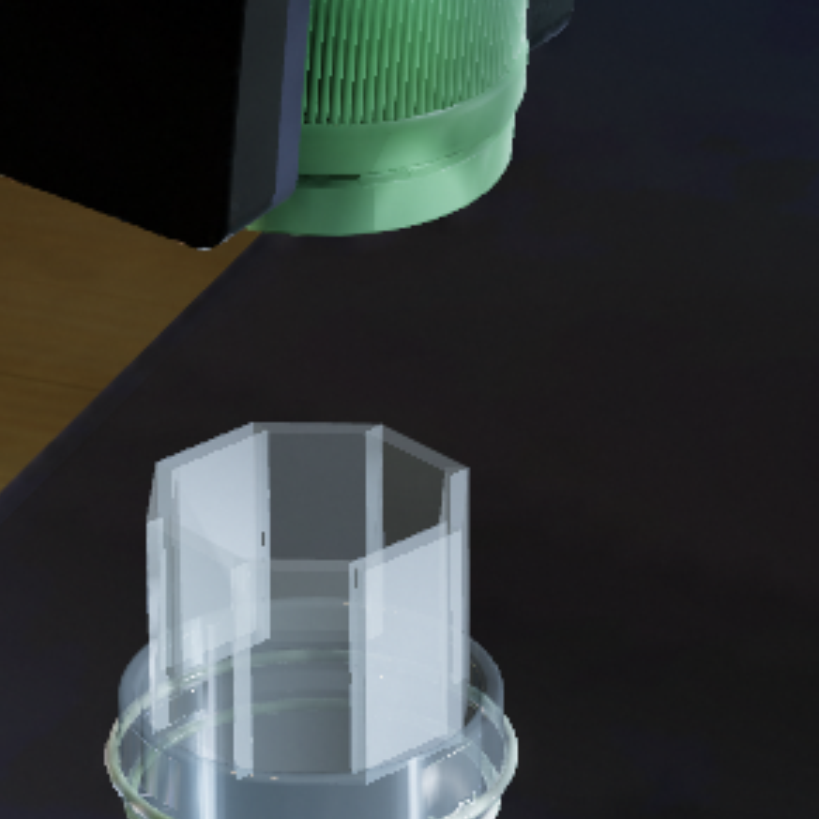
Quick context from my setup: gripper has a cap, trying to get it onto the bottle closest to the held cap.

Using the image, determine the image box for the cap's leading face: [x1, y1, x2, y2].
[86, 40, 510, 238]
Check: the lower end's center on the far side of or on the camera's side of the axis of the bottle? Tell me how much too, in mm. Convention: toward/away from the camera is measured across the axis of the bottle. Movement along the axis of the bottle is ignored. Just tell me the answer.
camera's side, 11.7 mm
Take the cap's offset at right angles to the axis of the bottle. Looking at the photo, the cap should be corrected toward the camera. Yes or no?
No
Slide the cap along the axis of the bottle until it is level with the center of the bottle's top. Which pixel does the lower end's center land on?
[304, 586]
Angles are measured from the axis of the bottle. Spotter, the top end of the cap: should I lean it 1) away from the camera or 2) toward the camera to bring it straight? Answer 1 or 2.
1
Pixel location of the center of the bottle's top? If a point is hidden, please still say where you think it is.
[307, 495]
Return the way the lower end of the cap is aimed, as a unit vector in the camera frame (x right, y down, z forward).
[-0.02, 0.86, 0.51]
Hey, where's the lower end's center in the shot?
[298, 137]
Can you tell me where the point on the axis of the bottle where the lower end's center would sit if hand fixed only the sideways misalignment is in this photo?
[302, 52]
